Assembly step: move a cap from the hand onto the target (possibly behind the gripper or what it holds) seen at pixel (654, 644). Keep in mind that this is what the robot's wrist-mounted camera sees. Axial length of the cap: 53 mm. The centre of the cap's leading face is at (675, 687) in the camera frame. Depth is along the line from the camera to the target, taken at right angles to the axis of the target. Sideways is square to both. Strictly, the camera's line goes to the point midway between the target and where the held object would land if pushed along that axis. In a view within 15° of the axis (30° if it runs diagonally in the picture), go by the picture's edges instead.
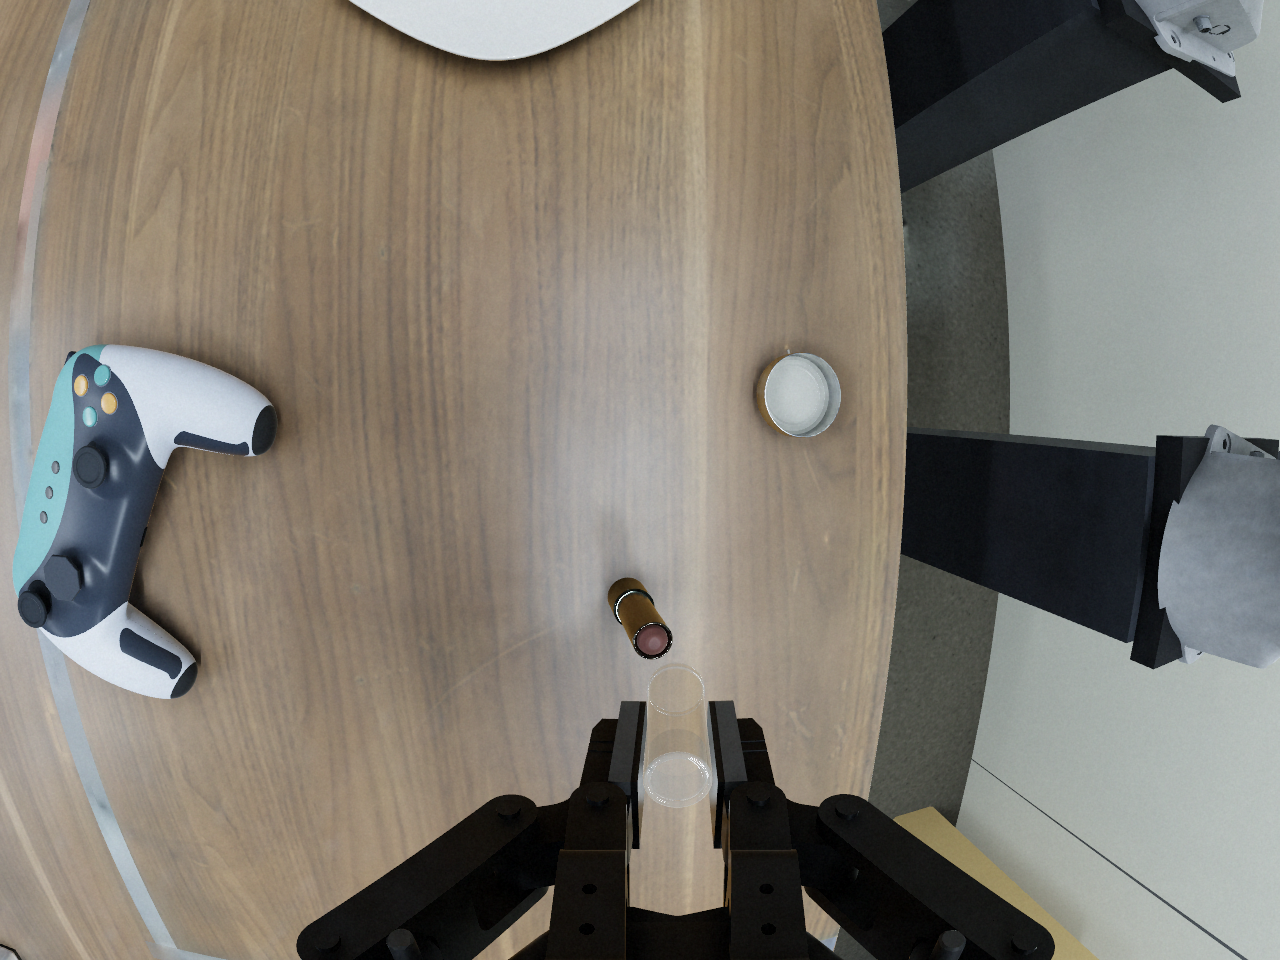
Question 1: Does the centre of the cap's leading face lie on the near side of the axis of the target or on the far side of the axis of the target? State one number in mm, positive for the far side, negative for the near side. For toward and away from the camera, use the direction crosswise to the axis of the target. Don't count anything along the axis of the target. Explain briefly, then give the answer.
Leading end at (675, 687), target at (654, 644)
Gap along the axis ≈ 32.0 mm
Pushed straight on, it lands at (655, 651)
Its miss has a component of 6.6 px to the far side
Scale that way ≈ 2.47 px/mm
Offset = 6.6 / 2.47 = 2.7 mm
So: 2.7

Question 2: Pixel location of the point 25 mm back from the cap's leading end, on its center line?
(676, 726)

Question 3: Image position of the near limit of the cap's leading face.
(663, 665)

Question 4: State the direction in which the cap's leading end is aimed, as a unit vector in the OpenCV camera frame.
[0.04, -0.14, 0.99]

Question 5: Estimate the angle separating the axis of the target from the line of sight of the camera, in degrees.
24

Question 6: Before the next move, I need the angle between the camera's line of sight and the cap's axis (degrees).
27

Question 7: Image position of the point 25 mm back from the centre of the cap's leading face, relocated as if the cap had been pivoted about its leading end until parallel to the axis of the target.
(696, 723)

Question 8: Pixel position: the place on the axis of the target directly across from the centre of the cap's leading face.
(675, 679)
